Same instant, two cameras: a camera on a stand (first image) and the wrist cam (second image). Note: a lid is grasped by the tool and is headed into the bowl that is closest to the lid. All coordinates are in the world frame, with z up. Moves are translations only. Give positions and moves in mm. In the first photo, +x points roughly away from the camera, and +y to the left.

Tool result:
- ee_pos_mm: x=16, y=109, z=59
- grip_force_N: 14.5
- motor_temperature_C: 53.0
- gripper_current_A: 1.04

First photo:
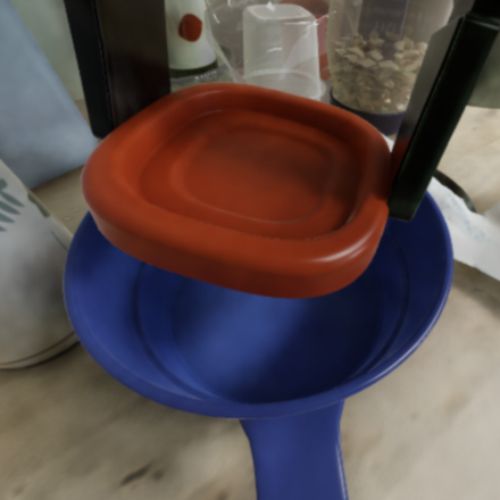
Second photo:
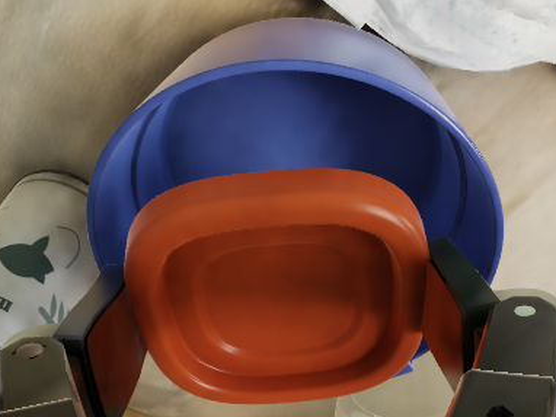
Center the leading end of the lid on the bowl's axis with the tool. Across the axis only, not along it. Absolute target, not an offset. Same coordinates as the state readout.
x=15, y=108, z=59
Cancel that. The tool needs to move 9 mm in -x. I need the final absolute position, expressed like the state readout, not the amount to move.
x=7, y=109, z=59
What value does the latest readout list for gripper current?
1.04 A
